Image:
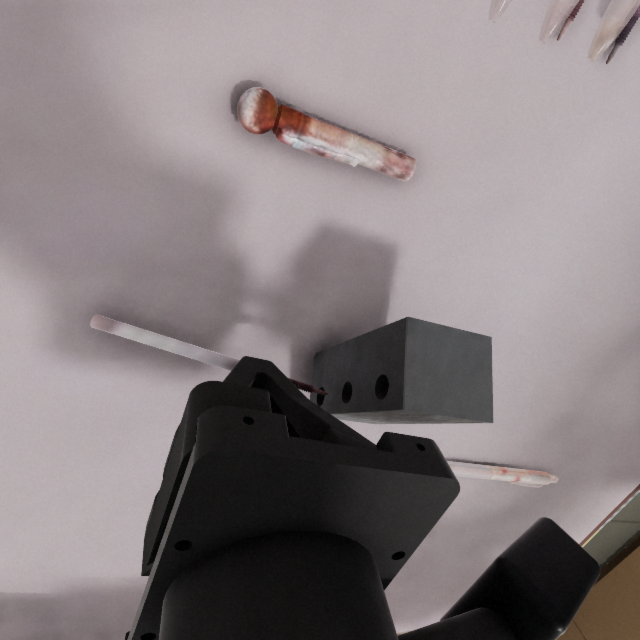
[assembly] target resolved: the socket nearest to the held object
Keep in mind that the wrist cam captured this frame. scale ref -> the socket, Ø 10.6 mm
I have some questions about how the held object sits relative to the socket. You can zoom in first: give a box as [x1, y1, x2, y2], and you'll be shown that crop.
[260, 340, 360, 440]
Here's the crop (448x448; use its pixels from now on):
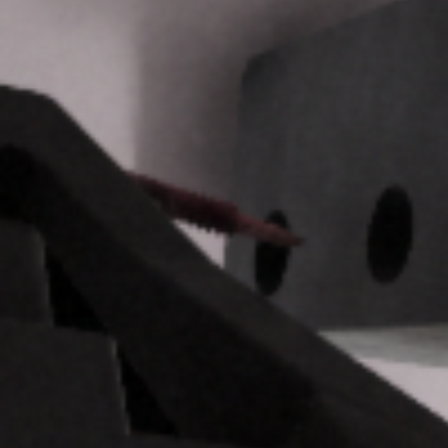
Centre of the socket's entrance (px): (389, 235)
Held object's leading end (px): (303, 243)
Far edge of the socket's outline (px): (367, 232)
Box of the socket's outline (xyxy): [366, 184, 413, 286]
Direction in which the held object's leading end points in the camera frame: [0.93, 0.32, 0.18]
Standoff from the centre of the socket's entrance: 7 mm
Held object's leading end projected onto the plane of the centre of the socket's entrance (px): (362, 252)
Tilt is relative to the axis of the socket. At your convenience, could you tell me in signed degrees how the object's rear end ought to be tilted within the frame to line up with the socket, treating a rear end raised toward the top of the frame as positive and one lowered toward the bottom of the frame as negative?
-8°
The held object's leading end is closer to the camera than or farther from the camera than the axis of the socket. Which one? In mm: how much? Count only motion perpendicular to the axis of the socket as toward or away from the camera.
Farther, 6 mm
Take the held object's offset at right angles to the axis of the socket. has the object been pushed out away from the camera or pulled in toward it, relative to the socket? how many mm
pushed out away from the camera, 6 mm
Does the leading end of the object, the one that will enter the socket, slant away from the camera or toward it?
toward
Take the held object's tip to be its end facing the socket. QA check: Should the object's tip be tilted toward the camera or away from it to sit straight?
The tip should be tilted 10° away from the camera.
